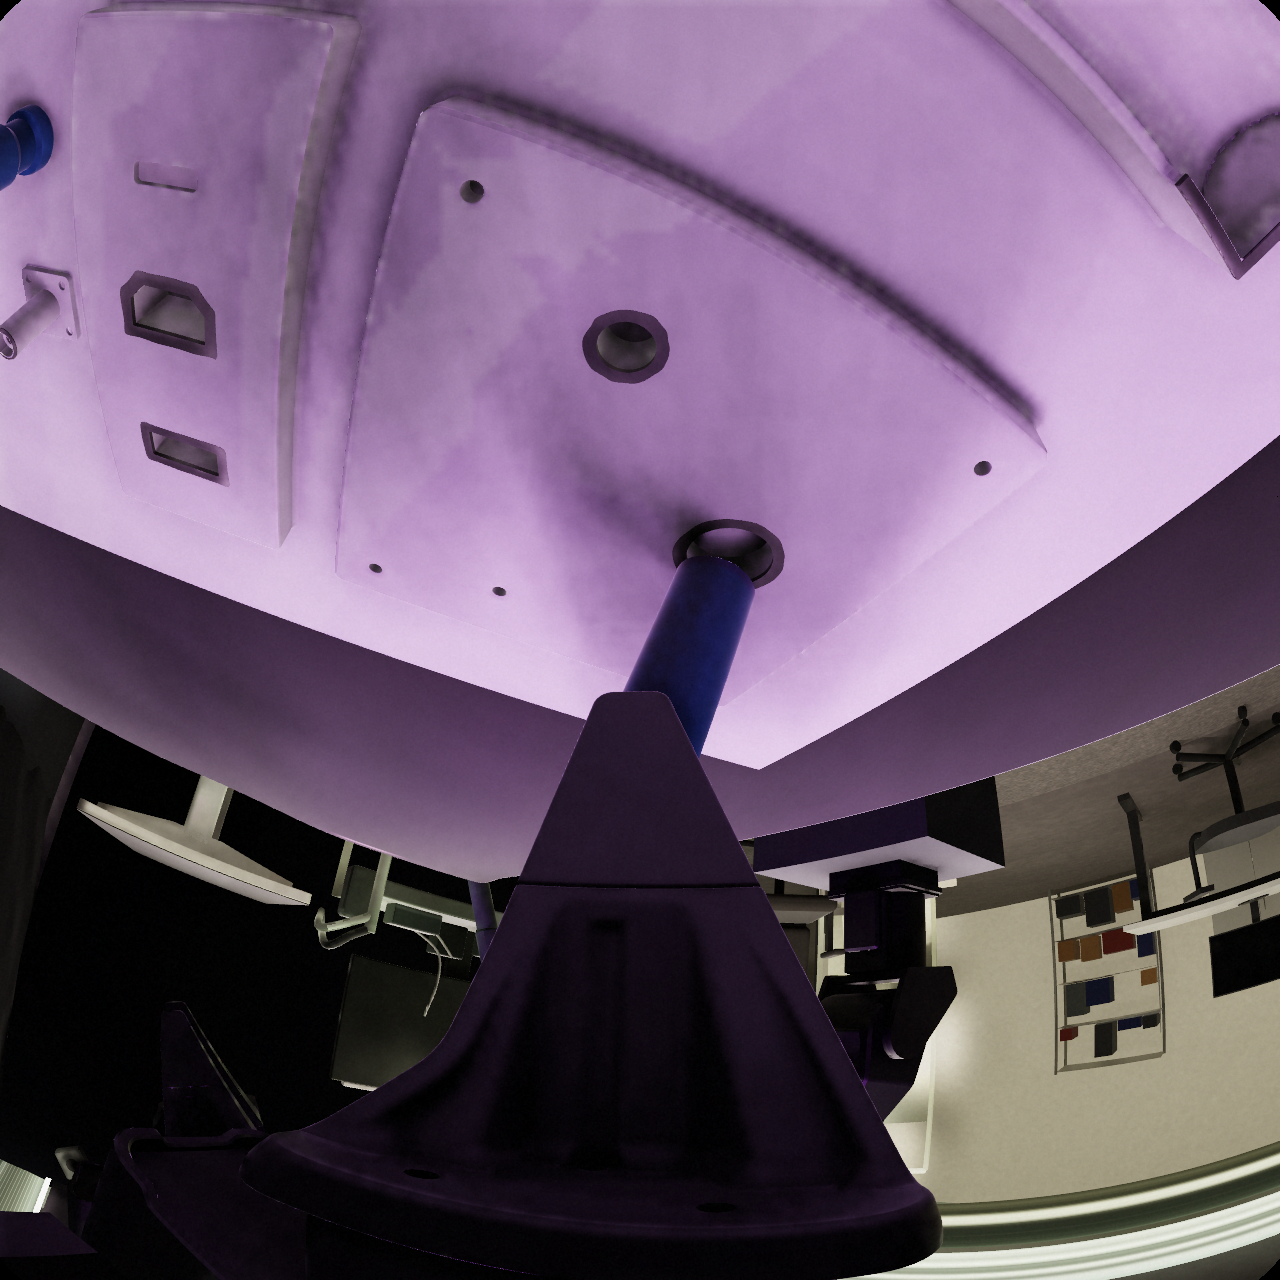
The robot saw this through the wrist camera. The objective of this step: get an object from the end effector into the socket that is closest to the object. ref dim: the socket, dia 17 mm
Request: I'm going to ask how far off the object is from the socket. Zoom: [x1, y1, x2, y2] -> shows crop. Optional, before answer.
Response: [600, 430, 870, 700]
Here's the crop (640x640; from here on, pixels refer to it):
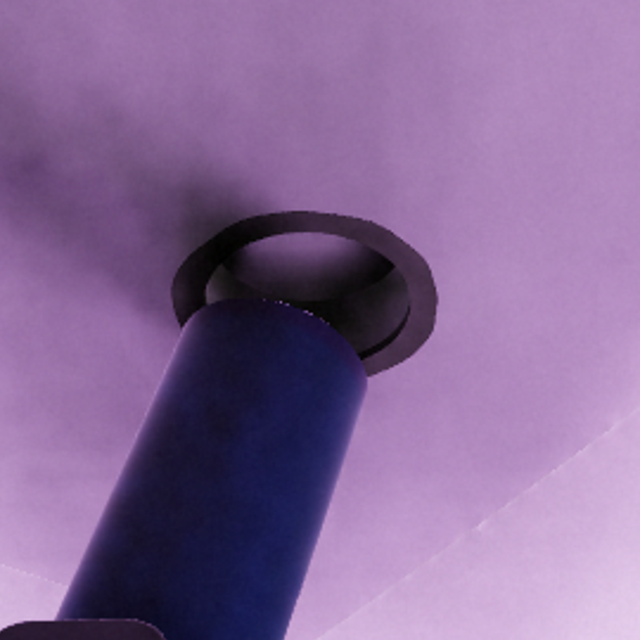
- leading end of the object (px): [274, 363]
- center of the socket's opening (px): [308, 304]
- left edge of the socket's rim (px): [204, 301]
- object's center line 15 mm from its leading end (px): [219, 505]
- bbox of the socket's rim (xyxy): [205, 233, 410, 369]
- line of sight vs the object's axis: 51 degrees
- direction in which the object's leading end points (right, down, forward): [0.35, -0.78, 0.52]
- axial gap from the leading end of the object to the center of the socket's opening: 4.3 mm
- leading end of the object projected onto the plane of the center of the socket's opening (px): [275, 323]

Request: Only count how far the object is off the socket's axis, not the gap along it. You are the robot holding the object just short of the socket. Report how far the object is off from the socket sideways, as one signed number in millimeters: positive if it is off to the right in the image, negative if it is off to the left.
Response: -2.7 mm

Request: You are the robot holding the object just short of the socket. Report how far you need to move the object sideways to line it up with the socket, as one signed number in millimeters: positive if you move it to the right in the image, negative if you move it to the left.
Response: +2.7 mm

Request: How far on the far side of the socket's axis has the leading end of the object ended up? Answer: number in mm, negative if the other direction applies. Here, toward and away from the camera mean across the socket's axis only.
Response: 2.5

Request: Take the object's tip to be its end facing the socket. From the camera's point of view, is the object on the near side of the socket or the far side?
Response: The far side.

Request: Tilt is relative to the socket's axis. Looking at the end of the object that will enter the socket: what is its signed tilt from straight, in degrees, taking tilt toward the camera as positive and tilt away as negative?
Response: -2°
